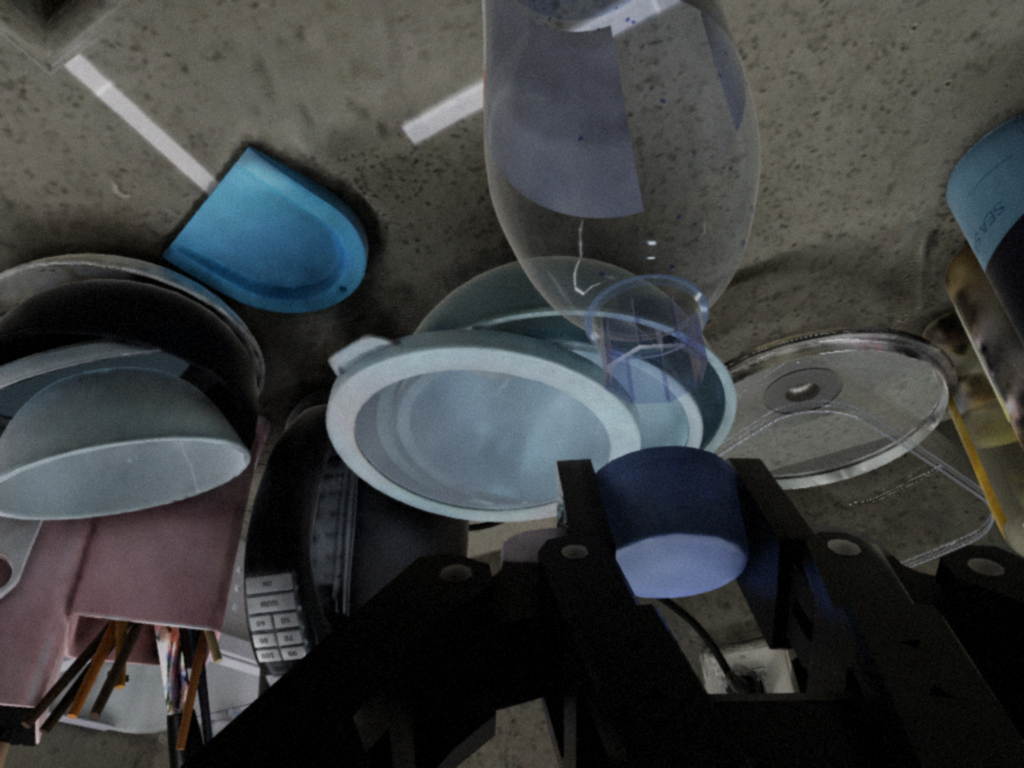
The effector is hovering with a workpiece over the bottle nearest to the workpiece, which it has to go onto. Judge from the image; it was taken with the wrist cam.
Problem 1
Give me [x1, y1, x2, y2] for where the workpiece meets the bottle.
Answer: [390, 180, 830, 620]
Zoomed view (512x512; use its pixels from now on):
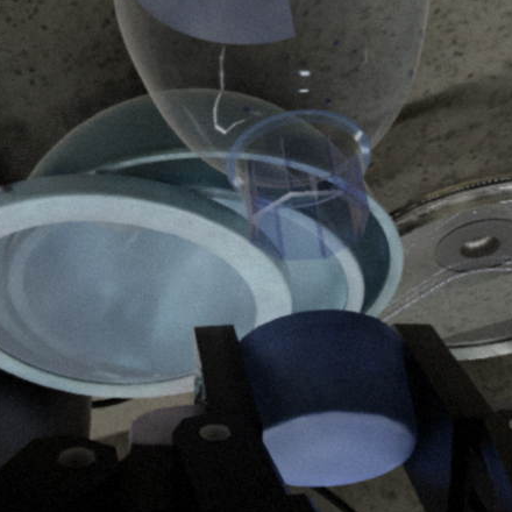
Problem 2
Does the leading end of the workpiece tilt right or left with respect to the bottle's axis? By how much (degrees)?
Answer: right, 1°
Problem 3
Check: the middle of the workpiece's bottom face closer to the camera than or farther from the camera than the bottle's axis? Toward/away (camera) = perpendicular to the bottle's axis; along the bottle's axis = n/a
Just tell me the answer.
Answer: closer
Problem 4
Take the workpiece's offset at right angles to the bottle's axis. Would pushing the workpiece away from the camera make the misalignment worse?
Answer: No
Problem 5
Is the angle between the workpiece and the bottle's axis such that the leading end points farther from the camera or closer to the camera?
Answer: farther
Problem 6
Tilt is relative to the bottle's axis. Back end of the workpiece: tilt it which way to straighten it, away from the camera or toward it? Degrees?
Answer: Away from the camera, 3°
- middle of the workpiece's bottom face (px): (315, 356)
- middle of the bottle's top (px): (308, 227)
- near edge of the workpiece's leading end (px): (307, 309)
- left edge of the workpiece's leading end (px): (231, 366)
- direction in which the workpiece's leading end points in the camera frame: [0.00, -0.78, 0.63]
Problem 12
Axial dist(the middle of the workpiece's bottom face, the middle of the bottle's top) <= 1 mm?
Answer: no
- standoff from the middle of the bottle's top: 31.2 mm
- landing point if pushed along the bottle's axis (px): (294, 218)
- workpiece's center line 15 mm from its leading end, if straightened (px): (327, 434)
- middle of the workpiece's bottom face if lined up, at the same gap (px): (331, 364)
